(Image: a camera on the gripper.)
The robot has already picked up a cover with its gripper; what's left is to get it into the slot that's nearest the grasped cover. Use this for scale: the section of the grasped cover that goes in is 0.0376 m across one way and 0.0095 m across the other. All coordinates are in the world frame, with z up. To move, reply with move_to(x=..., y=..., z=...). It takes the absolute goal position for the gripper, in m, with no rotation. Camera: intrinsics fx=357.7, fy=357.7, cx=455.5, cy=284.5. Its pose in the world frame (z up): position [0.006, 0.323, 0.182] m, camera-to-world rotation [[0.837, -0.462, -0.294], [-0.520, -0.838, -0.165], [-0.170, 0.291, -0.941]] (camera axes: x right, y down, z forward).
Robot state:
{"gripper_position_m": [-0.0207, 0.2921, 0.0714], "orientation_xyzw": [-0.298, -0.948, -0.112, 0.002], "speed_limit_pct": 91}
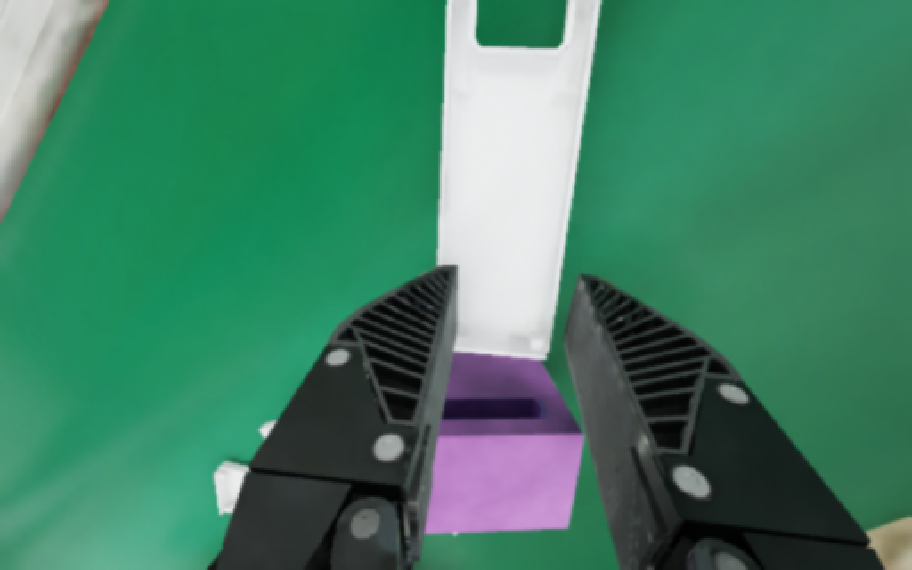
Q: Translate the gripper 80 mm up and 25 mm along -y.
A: move_to(x=-0.0207, y=0.2671, z=0.1514)
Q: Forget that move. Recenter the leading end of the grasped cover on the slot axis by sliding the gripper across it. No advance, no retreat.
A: move_to(x=-0.0208, y=0.2921, z=0.0714)
